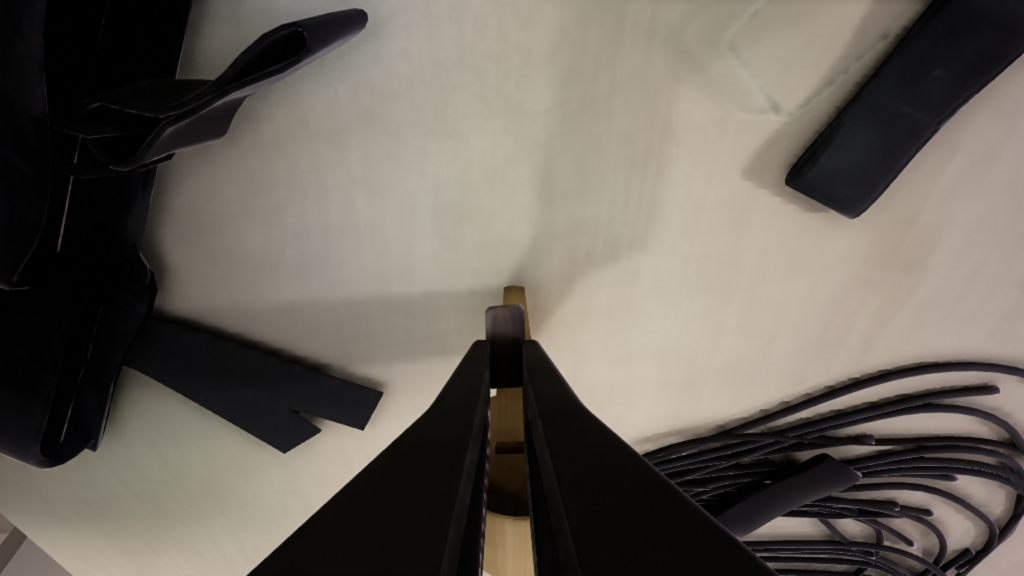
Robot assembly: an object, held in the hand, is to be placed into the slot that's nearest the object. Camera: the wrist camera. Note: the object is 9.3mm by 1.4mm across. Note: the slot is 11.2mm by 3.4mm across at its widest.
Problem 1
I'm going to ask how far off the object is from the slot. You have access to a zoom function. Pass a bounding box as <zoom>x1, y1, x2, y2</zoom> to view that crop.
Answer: <zoom>390, 230, 620, 460</zoom>
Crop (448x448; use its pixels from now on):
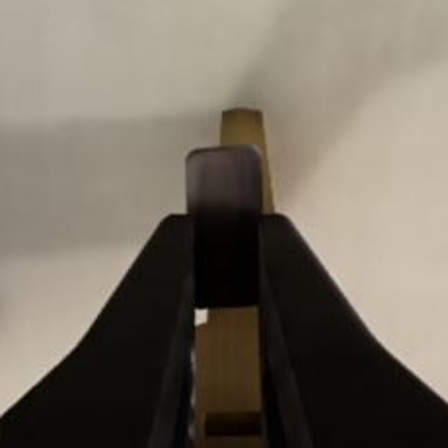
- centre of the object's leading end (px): (226, 305)
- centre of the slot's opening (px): (251, 423)
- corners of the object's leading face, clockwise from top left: (187, 303), (265, 300), (266, 306), (187, 310)
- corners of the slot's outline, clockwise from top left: (203, 412), (298, 410), (300, 434), (203, 437)
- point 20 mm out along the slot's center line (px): (249, 307)
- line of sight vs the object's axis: 58°
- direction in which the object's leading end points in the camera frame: [0.03, 0.93, 0.36]
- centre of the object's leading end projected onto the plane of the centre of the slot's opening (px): (228, 361)
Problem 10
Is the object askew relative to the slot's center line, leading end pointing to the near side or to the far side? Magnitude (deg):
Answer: 17° to the near side
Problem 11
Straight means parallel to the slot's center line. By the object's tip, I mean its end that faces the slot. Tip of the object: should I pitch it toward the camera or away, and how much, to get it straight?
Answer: Away, 17°
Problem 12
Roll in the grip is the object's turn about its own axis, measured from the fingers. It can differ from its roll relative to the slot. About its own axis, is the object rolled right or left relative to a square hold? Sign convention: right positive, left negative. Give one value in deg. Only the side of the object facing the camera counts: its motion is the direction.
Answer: 2
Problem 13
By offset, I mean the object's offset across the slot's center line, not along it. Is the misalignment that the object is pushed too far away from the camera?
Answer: Yes
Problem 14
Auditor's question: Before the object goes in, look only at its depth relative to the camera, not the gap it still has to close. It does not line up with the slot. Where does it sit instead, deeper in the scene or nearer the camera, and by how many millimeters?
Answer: Deeper in the scene, 9.2 mm
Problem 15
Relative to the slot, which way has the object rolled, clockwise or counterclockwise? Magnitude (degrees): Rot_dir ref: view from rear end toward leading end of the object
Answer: 2° counterclockwise
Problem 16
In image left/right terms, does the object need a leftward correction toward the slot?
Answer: No
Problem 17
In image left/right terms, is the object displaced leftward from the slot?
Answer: Yes
